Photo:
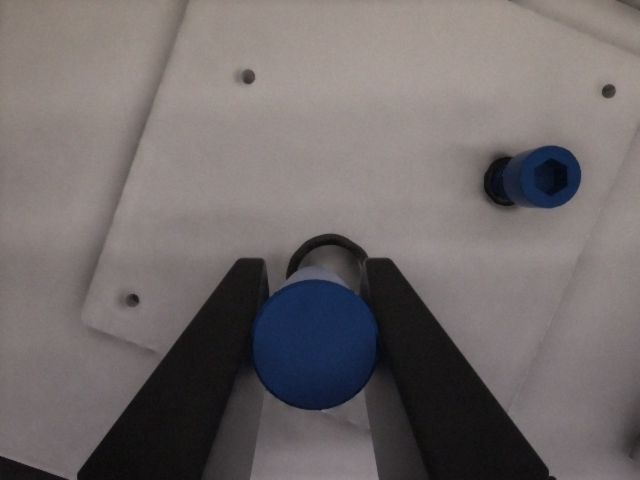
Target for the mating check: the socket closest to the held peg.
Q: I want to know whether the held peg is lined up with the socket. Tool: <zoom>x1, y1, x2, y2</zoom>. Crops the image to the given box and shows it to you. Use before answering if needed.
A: <zoom>150, 170, 430, 450</zoom>
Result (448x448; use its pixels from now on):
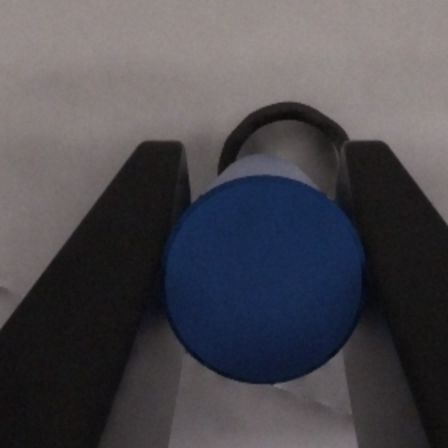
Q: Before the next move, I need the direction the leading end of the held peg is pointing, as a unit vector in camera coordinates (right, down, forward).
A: [-0.02, 0.03, 1.00]
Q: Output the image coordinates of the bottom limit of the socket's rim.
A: (288, 227)
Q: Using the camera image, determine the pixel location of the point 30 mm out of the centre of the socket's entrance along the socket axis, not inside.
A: (299, 224)
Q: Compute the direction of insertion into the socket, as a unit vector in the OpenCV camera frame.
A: [-0.02, -0.09, 1.00]
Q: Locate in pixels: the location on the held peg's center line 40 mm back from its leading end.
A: (263, 256)
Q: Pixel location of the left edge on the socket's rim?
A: (233, 174)
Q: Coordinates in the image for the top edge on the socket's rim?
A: (288, 119)
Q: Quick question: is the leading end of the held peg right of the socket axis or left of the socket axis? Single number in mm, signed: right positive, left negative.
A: -4
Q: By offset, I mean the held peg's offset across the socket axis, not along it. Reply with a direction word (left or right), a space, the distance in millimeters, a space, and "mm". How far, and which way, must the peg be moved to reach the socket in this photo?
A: right 4 mm
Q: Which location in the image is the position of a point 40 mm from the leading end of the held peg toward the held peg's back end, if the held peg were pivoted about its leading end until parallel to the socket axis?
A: (263, 311)
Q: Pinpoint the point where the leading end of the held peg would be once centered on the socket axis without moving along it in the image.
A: (289, 179)
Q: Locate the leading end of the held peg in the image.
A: (262, 206)
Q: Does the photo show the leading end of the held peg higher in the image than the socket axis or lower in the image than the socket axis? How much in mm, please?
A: lower, 4 mm
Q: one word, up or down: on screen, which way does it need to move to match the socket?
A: up
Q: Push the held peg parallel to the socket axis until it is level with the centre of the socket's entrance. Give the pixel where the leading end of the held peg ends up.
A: (262, 200)
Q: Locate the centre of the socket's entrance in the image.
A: (288, 174)
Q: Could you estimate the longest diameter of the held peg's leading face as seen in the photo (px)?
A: 106 px
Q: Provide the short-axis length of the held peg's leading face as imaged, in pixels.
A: 105 px
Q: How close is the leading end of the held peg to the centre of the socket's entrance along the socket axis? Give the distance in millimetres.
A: Hard to tell when looking along the axis: about 0 to 8 mm. A side view would help.
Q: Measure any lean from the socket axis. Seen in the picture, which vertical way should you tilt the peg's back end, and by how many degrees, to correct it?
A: Down, 7°
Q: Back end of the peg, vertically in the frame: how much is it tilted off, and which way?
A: 7°, up
